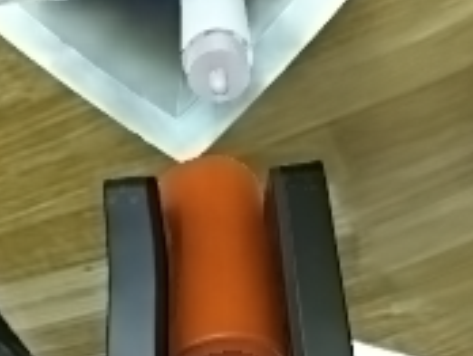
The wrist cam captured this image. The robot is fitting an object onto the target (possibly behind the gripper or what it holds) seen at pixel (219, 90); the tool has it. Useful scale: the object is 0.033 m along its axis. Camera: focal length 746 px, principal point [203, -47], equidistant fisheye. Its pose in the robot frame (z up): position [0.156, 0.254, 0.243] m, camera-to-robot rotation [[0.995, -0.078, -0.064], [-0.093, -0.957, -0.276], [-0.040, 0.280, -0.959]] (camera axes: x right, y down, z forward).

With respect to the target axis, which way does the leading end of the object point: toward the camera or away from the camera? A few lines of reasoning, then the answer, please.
If it were straight, the object would be seen about 35° from end-on
It's seen about 42° from end-on
Its back end leans 42 - 35 = 7° away from the camera, so its leading end points toward the camera
Answer: Toward
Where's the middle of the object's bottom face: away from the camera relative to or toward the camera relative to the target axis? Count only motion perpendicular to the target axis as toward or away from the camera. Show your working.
Leading end at [208, 195], target at [219, 90]
Gap along the axis ≈ 31.1 mm
Pushed straight on, it lands at [213, 100]
Its miss has a component of 10.7 px away from the camera
Scale that way ≈ 4.73 px/mm
Offset = 10.7 / 4.73 = 2.3 mm
Answer: Away
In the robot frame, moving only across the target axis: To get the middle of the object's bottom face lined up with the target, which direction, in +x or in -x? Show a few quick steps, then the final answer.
Move right ≈ 0.9 mm, along [0.99, -0.13, 0.00]
Move away from the camera ≈ -2.3 mm, along [-0.13, -0.99, 0.00]
x: 0.9 × 0.99 + -2.3 × -0.13 = 1.2 mm
Answer: +x
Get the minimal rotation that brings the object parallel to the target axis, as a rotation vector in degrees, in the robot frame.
[-7, -5, 0]
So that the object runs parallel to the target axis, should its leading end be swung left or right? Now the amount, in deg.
Right, 6°
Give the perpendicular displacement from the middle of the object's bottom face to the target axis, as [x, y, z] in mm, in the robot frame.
[1.2, 2.1, 0.0]
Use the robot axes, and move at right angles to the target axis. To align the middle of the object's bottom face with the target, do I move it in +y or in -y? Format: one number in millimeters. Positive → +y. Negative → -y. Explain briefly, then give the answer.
Move right ≈ 0.9 mm, along [0.99, -0.13, 0.00]
Move away from the camera ≈ -2.3 mm, along [-0.13, -0.99, 0.00]
y: 0.9 × -0.13 + -2.3 × -0.99 = 2.2 mm
Answer: 2.2
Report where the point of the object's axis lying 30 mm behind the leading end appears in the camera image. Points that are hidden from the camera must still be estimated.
[225, 354]
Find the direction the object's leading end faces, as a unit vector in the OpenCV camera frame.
[-0.06, -0.39, 0.92]
